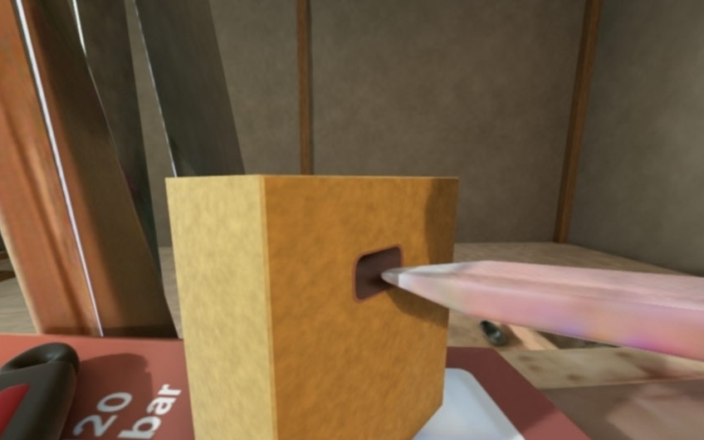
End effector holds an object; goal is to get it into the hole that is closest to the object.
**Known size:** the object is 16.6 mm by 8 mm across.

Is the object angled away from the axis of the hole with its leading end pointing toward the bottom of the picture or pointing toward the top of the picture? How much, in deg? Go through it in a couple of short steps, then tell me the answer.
Leading end at [383, 274]
50 mm back along its center line: [692, 314]
If it were straight, that would be at [692, 347]
The difference has a component of 32.7 px toward the top of the picture
At about 7.28 px/mm, that's 32.7 / 7.28 = 4.5 mm
Its back end leans asin(4.5 / 50) = 5° that way, so its leading end points toward the bottom of the picture
Answer: down, 5°

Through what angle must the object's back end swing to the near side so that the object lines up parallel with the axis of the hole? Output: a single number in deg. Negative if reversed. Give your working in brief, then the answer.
If it were straight, the object would be seen about 57° from end-on
It's seen about 60° from end-on
Its back end leans 60 - 57 = 3° to the far side, so its leading end points to the near side
Answer: 3

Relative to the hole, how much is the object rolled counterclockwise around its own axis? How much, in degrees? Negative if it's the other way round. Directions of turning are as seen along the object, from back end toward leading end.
2

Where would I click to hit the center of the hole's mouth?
[380, 271]

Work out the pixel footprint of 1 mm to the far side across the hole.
2.2

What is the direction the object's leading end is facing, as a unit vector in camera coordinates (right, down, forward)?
[-0.77, -0.06, 0.64]

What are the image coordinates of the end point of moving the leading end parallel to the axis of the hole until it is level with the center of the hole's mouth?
[374, 271]
